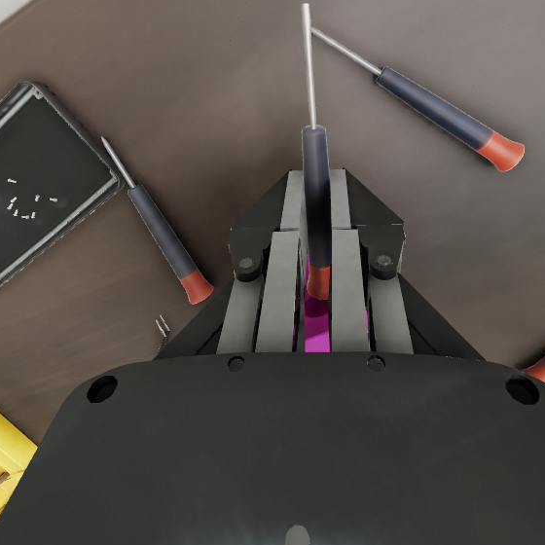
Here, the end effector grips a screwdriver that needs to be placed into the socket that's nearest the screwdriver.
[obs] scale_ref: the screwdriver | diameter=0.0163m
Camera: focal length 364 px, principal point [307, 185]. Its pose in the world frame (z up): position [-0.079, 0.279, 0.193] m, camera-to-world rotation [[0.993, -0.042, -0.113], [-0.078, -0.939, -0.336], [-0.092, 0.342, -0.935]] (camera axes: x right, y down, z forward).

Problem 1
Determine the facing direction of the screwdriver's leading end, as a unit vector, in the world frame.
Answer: [-0.02, -0.98, -0.18]
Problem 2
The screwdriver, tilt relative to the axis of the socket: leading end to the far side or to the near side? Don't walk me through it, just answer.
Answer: Far side
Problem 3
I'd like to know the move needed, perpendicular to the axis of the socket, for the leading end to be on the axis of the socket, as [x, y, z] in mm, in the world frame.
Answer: [-2.7, -0.9, 6.8]
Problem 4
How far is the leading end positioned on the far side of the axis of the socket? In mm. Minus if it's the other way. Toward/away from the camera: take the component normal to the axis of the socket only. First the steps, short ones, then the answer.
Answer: Leading end at [324, 287], socket at [320, 303]
Gap along the axis ≈ 3.2 mm
Pushed straight in, it lands at [326, 292]
Its miss has a component of 6.8 px to the far side
Scale that way ≈ 1.22 px/mm
Offset = 6.8 / 1.22 = 5.6 mm
Answer: 5.6
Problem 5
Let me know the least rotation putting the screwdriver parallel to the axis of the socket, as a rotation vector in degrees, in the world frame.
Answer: [-10, -3, 19]
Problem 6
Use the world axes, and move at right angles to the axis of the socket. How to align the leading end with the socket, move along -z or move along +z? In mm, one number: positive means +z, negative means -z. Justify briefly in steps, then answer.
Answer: Move right ≈ -4.8 mm, along [0.90, 0.30, -0.31]
Move to the far side ≈ -5.6 mm, along [-0.30, -0.10, -0.95]
z: -4.8 × -0.31 + -5.6 × -0.95 = 6.8 mm
Answer: 6.8
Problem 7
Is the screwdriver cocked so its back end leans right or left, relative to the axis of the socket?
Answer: Right
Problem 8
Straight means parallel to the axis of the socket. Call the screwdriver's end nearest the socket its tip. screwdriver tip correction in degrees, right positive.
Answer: 15
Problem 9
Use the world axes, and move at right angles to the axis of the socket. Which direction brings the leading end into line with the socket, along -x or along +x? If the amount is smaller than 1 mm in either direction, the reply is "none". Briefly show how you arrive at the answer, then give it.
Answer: Move right ≈ -4.8 mm, along [0.90, 0.30, -0.31]
Move to the far side ≈ -5.6 mm, along [-0.30, -0.10, -0.95]
x: -4.8 × 0.9 + -5.6 × -0.3 = -2.6 mm
Answer: -x
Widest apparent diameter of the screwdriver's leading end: 35 px
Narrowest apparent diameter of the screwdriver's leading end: 26 px
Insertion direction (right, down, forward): [0.39, 0.88, 0.28]
